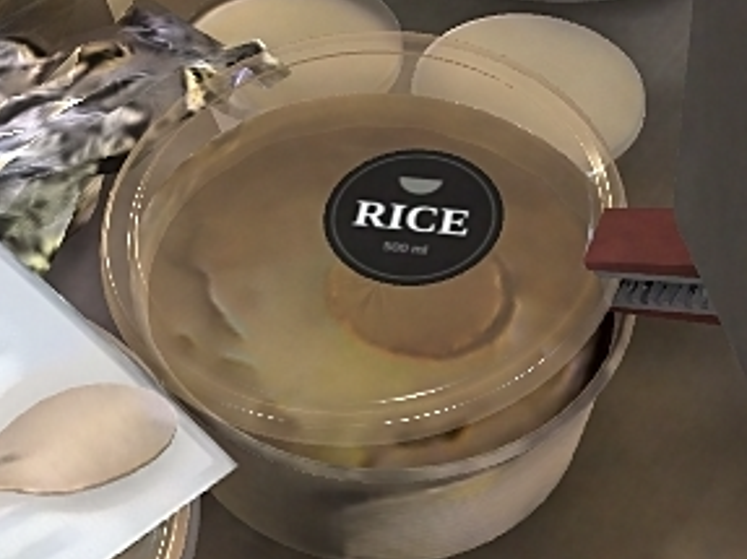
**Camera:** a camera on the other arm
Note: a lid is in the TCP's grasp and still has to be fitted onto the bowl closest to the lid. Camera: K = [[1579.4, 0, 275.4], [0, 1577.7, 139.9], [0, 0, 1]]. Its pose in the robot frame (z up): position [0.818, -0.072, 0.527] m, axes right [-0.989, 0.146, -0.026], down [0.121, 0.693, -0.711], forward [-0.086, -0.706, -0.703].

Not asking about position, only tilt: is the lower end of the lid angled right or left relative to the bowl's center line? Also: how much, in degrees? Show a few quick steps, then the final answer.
Lower end at [359, 220]
10 mm back along its center line: [356, 197]
If it were straight, that would be at [360, 196]
The difference has a component of 3.5 px left
At about 3.58 px/mm, that's 3.5 / 3.58 = 1.0 mm
Its tail end leans asin(1.0 / 10) = 6° that way, so its lower end points right
=> right, 6°
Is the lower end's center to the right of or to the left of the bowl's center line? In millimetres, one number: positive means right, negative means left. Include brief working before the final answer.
Lower end at [359, 220], bowl at [380, 261]
Gap along the axis ≈ 10.5 mm
Pushed straight on, it lands at [359, 245]
Its miss has a component of 21.3 px left
Scale that way ≈ 3.49 px/mm
Offset = 21.3 / 3.49 = 6.1 mm
=> -6.1
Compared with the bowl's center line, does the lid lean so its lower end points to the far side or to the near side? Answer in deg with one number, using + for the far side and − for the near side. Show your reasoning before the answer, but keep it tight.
Lower end at [359, 220]
10 mm back along its center line: [356, 197]
If it were straight, that would be at [360, 196]
The difference has a component of 0.8 px to the near side
At about 2.6 px/mm, that's 0.8 / 2.6 = 0.3 mm
Its tail end leans asin(0.3 / 10) = 2° that way, so its lower end points to the far side
=> 2
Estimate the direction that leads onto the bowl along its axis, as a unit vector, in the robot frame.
[0.00, 0.00, -1.00]
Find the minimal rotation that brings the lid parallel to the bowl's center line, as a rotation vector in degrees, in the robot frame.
[1, -6, 0]
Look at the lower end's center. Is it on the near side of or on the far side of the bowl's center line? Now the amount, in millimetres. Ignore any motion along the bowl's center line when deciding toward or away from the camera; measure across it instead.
far side, 6.1 mm
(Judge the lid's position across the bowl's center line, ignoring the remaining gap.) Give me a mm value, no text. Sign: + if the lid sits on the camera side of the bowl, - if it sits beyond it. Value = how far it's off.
-6.1
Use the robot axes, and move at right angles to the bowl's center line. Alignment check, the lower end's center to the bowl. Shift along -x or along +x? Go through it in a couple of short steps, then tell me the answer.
Move right ≈ 6.1 mm, along [-0.98, 0.21, 0.00]
Move to the far side ≈ -6.1 mm, along [-0.21, -0.98, 0.00]
x: 6.1 × -0.98 + -6.1 × -0.21 = -4.7 mm
=> -x
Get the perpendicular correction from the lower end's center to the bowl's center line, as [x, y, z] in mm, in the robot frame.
[-4.7, 7.2, 0.0]
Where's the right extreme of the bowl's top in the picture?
[636, 268]
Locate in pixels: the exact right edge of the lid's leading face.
[628, 210]
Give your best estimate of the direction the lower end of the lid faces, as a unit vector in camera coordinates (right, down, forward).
[0.12, 0.69, 0.72]
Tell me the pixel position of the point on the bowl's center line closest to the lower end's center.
[380, 237]
